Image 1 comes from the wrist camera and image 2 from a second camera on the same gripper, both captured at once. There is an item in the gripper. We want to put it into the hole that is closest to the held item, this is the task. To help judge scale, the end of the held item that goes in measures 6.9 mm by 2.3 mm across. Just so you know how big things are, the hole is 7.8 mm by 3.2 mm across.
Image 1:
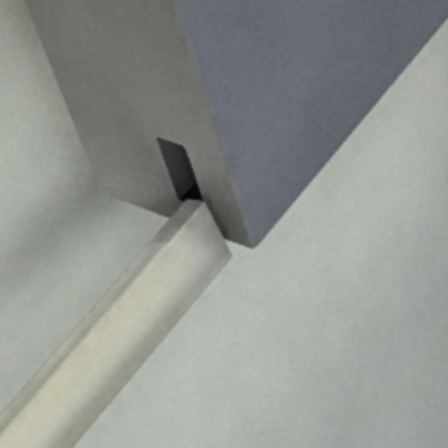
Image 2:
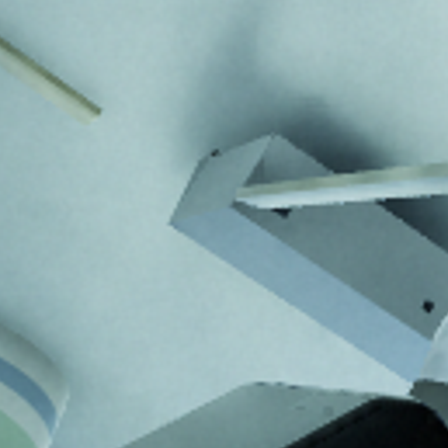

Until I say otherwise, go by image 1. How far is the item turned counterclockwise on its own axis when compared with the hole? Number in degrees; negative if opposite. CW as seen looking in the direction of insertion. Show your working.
Across its leading end, its midline runs from [195, 199] to [223, 256]
Matched to the hole, that would run from [202, 200] to [217, 254]
So it's rolled about 14° counterclockwise
So: +14
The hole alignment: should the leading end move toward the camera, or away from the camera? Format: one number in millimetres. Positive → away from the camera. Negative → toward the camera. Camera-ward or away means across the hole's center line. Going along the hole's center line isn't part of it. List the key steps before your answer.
Image 1: leading end at [209, 228], hole at [181, 173]
Image 2: leading end at [250, 198], hole at [274, 201]
Let g be the gap along the axis, d the offset away from image 1's camera, and s the offset to the right in image 1
s ≈ 4.9 mm
In image 1 it looks 1.9 mm out along the axis: 0.88 g + 0.47 d - 0.01 s = 1.9
In image 2 it looks -1.8 mm across the axis (down is positive): -1.0 d + 0.08 s = -1.8
Solving: g = 1.0 mm, d = 2.2 mm
So: -2.2
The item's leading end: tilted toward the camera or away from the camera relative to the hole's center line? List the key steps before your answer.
Leading end at [209, 228]
20 mm back along its center line: [71, 385]
If it were straight, that would be at [69, 392]
The difference has a component of 5.7 px toward the camera
At about 4.42 px/mm, that's 5.7 / 4.42 = 1.3 mm
Its back end leans asin(1.3 / 20) = 4° that way, so its leading end points away from the camera
So: Away
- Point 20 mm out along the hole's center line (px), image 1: [38, 337]
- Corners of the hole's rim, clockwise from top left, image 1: [155, 136], [184, 146], [206, 210], [178, 200]
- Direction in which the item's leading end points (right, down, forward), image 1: [0.59, -0.69, 0.42]
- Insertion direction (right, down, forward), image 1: [0.60, -0.72, 0.36]
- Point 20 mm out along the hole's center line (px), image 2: [310, 192]
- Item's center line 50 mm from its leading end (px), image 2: [358, 188]
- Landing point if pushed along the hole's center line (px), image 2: [248, 198]
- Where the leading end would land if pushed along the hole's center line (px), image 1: [216, 220]
